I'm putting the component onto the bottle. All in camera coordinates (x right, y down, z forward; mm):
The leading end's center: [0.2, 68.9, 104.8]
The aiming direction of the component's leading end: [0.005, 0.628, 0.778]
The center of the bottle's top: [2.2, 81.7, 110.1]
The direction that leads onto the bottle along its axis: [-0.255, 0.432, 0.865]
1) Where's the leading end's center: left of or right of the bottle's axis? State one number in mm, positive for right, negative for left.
-4.7
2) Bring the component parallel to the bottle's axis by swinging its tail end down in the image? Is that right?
yes
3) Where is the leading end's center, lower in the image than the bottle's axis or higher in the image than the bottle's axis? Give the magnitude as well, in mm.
9.0 mm higher
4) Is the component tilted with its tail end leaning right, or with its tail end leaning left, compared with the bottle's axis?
left
